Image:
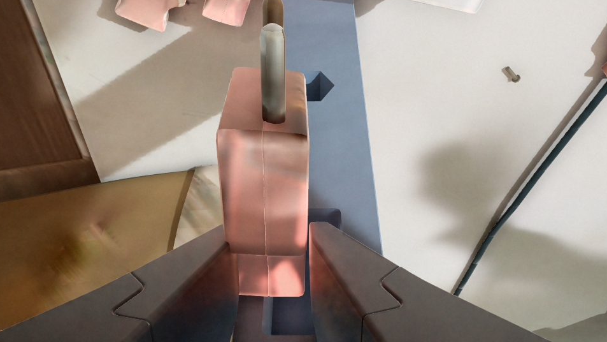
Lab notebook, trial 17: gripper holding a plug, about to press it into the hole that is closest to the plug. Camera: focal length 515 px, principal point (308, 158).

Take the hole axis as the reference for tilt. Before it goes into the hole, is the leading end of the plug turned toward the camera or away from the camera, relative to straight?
toward

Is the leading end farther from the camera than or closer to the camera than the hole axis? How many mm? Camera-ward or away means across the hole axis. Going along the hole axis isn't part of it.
Closer, 2 mm

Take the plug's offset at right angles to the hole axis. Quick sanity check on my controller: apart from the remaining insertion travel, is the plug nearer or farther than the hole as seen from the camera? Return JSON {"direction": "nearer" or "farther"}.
{"direction": "nearer"}

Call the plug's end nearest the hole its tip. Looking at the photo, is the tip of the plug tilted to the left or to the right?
To the left.

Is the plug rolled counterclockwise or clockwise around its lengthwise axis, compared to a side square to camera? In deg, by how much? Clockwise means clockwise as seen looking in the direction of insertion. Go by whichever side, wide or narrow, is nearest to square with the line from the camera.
Clockwise, 2 deg

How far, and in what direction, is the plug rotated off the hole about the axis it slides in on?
2 degrees counterclockwise

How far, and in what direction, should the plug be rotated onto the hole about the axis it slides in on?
2 degrees clockwise
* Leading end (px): (271, 266)
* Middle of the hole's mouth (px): (305, 265)
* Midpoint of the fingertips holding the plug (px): (281, 236)
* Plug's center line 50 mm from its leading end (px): (269, 63)
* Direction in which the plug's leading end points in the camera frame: [-0.03, 0.86, 0.51]
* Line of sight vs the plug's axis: 47 deg
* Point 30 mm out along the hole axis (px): (302, 183)
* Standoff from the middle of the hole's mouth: 3 mm
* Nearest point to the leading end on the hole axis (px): (304, 257)
